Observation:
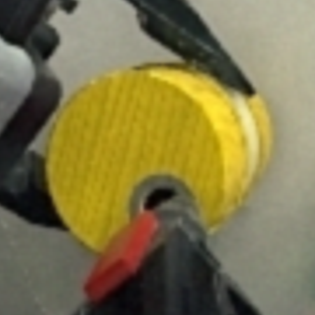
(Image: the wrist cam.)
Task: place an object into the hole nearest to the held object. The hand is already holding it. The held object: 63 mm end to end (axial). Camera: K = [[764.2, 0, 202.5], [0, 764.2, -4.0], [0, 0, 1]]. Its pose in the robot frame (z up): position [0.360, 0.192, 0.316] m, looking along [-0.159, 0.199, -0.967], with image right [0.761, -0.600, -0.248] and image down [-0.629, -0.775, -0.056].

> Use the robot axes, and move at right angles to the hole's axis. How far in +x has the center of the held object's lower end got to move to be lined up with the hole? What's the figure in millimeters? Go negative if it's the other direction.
-7

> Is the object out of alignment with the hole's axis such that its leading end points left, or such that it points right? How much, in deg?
Can't tell exactly from this view: somewhere between 37° left and 13° right. A closer look or another angle would help.

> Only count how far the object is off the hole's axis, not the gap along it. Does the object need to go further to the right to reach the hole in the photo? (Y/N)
N

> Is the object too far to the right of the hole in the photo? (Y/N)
Y

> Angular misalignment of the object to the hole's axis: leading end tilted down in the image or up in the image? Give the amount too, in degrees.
Unclear from this view: somewhere between 38° up and 9° down. A closer look or another angle would help.

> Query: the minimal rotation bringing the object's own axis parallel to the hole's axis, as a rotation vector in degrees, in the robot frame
[-12, 1, 0]

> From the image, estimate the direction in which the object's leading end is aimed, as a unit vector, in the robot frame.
[0.01, 0.21, -0.98]

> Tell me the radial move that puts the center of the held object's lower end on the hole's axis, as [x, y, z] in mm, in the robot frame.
[-6.9, 3.8, 0.0]

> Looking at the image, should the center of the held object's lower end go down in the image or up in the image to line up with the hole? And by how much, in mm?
down, 1 mm
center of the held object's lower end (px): (184, 209)
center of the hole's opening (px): (162, 210)
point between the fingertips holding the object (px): (159, 246)
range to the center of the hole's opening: 24.4 cm
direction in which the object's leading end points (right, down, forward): [0.12, -0.12, 0.99]
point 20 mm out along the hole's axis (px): (141, 225)

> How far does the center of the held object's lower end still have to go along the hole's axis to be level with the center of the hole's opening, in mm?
Can't tell exactly at this size: probably 0 to 24 mm. A closer look would settle it.
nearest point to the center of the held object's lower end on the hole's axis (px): (159, 212)
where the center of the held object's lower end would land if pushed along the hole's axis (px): (187, 207)
